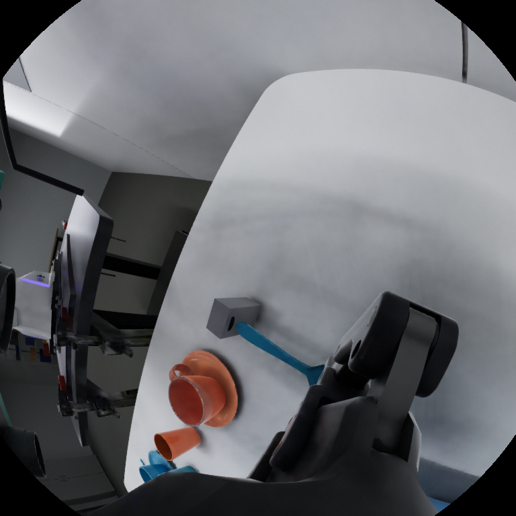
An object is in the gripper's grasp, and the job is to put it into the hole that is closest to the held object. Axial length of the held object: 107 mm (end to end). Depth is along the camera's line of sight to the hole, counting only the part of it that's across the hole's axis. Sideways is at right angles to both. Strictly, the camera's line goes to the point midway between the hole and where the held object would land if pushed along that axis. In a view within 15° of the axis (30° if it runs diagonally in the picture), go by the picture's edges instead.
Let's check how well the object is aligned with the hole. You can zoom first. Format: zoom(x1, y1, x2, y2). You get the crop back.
zoom(200, 290, 300, 390)
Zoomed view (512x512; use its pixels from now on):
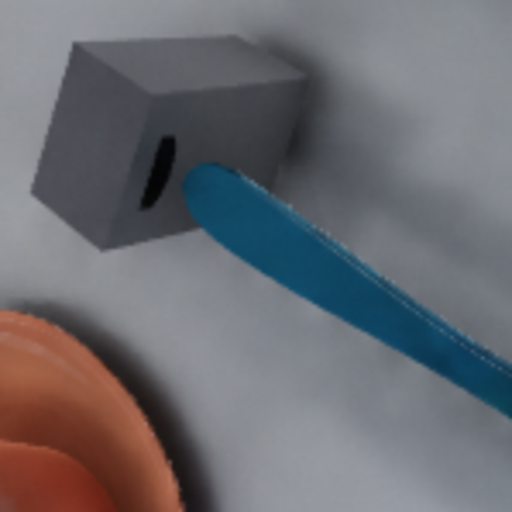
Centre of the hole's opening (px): [160, 172]
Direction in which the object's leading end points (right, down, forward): [-0.76, -0.31, 0.56]
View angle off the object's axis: 59°
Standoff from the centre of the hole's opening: 3.6 mm
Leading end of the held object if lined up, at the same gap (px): [175, 183]
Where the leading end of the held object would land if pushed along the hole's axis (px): [174, 167]

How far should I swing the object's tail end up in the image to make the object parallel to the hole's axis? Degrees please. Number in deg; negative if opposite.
0

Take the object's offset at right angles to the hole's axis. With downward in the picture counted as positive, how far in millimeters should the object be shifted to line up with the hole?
+2.1 mm

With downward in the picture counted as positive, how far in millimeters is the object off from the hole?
-2.1 mm

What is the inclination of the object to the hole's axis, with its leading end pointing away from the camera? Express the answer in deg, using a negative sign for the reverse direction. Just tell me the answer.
-1

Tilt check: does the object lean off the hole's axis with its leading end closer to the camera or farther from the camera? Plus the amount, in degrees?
1° closer

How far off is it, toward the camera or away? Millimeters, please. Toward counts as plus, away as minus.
-2.5 mm

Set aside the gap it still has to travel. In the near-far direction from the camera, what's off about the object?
It's too far from the camera.
